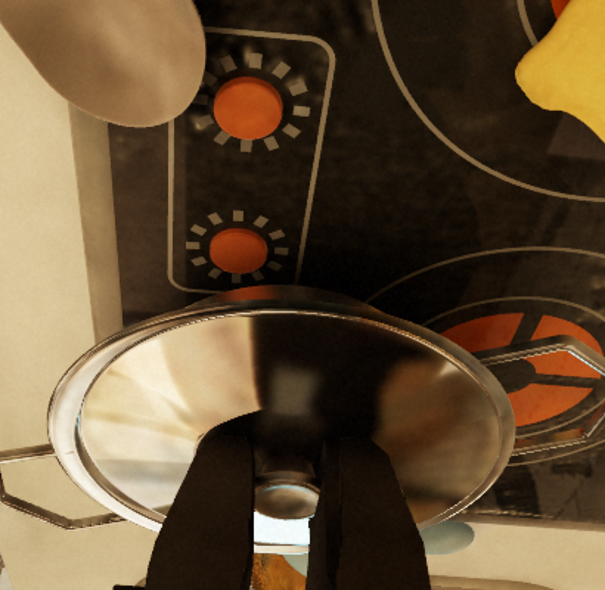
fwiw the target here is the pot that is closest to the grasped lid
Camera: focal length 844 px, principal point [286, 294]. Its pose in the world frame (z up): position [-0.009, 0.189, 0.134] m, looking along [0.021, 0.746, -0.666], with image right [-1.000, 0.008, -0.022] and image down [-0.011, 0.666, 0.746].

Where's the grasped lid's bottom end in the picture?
[289, 445]

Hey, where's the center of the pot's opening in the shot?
[281, 454]

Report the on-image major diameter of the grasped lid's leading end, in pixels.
421 px

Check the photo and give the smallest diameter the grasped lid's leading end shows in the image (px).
233 px

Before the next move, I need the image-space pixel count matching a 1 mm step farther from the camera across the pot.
2.3

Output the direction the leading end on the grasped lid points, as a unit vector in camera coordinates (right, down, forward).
[0.04, -0.74, 0.68]

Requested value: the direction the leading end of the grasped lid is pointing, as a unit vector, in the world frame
[-0.02, 0.02, -1.00]

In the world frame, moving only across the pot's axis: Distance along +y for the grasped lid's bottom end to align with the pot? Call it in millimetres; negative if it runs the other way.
18.5

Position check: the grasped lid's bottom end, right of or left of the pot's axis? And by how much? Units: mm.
right, 1.6 mm

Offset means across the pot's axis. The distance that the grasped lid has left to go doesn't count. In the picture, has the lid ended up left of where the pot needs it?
No

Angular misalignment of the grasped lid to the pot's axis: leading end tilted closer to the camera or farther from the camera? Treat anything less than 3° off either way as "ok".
ok

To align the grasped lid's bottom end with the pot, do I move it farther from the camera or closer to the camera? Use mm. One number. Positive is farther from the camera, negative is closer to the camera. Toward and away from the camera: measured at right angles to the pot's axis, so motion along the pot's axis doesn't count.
18.5

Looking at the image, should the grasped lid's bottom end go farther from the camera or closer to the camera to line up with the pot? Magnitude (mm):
farther, 18.5 mm

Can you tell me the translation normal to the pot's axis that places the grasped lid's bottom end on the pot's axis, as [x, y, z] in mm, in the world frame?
[2.0, 18.5, 0.0]

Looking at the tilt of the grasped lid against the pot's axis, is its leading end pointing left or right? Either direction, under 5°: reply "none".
none

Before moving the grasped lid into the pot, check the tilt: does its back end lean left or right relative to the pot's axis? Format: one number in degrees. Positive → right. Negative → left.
-1

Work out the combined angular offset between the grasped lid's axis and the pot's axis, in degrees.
1°
